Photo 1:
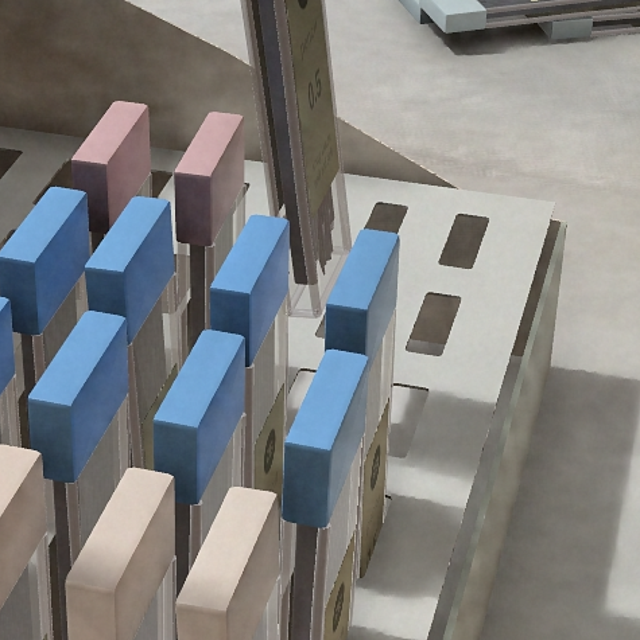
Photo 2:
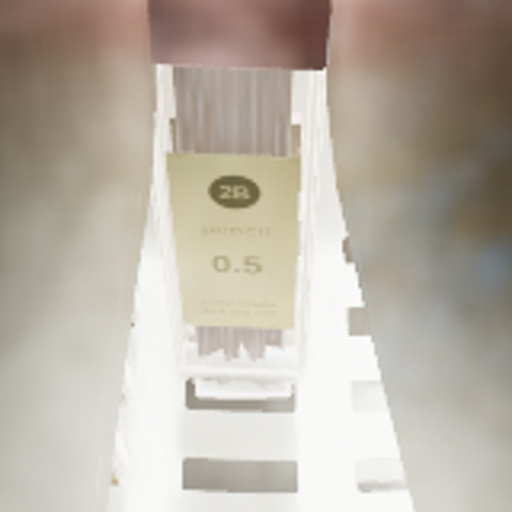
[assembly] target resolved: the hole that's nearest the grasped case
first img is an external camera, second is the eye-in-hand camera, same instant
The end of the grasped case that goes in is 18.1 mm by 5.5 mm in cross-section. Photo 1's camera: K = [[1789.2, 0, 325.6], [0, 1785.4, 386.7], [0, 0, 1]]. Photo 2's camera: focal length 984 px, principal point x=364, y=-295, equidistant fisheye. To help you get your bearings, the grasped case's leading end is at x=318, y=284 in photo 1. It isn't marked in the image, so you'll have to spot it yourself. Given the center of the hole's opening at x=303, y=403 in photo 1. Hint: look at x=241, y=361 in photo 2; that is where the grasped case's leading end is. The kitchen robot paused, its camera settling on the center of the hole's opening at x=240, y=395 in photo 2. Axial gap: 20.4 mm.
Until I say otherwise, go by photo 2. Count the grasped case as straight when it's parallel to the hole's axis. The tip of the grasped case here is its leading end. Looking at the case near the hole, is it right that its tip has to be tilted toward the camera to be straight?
No
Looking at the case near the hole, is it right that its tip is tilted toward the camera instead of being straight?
Yes
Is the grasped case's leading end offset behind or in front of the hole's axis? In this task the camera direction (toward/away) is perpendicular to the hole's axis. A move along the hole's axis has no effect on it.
In front
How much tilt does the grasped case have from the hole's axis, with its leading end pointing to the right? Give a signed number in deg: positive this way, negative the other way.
1
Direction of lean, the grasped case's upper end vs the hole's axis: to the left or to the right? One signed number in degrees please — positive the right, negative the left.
-1
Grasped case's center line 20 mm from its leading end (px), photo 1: x=303, y=154
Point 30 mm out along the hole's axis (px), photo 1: x=307, y=223
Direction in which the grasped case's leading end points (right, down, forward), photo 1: [0.10, 0.82, 0.56]
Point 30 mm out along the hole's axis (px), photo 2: x=238, y=325
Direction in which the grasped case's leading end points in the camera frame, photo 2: [-0.07, 0.92, 0.39]
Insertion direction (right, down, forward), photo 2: [-0.09, 0.86, 0.50]
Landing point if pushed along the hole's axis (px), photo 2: x=242, y=405
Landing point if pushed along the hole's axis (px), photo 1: x=315, y=404
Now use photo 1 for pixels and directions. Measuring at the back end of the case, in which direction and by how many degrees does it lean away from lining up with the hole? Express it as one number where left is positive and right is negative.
+7°
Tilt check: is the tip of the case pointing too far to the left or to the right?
right
